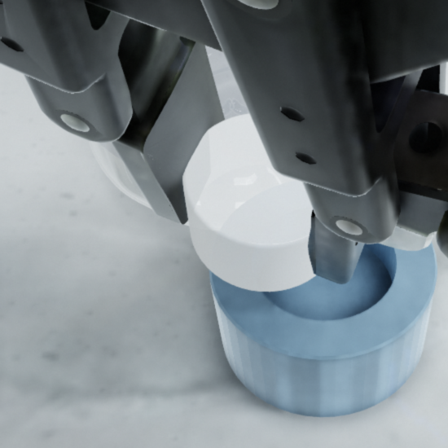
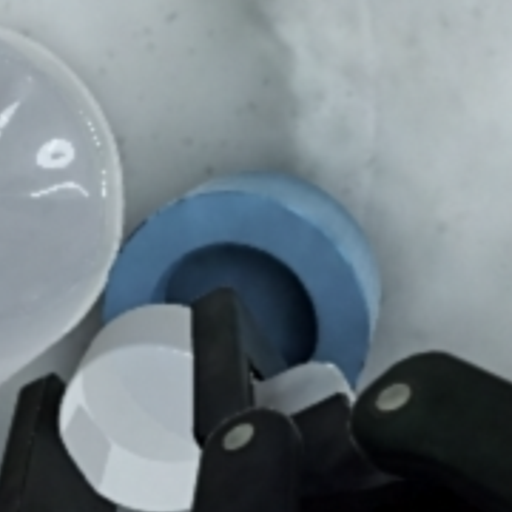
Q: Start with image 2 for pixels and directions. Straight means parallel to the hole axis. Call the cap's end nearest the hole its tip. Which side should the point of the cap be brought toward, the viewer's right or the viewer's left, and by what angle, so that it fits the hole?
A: The viewer's right, 9.6°
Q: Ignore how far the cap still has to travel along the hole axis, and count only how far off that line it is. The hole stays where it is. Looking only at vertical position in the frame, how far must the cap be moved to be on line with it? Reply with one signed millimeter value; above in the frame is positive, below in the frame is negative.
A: +8.3 mm
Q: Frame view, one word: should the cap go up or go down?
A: up
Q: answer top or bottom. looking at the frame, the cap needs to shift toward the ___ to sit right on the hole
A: top
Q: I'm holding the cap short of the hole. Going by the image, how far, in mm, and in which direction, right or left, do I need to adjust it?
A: 8.6 mm, right
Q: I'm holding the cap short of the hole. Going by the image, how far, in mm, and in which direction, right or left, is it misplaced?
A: 8.6 mm, left
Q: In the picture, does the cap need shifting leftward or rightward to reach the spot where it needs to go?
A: It needs shifting rightward.
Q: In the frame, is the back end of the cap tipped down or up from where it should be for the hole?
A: down
